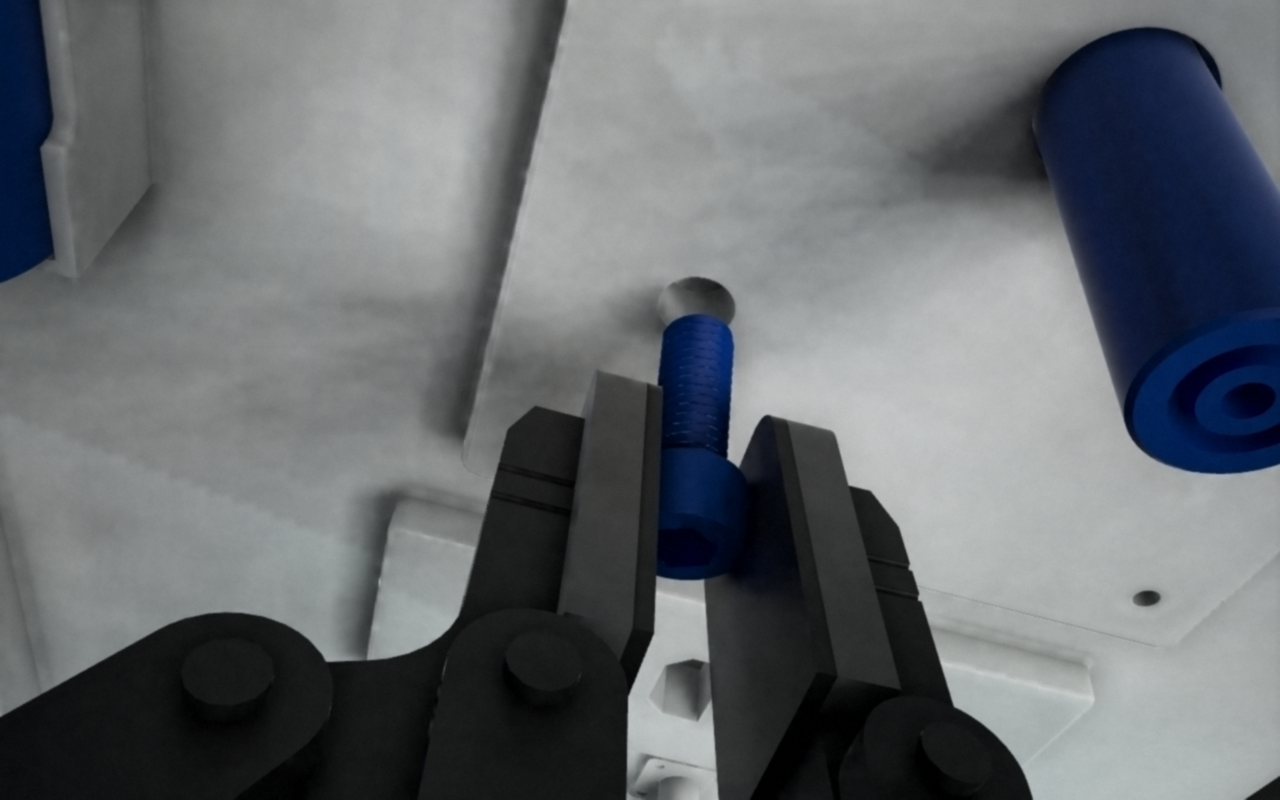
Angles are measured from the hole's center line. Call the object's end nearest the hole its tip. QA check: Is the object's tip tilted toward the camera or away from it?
The tip is tilted 7° toward the camera.

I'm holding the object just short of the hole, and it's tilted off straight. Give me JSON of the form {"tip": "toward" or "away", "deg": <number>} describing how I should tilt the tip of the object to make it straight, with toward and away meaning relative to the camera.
{"tip": "away", "deg": 7}
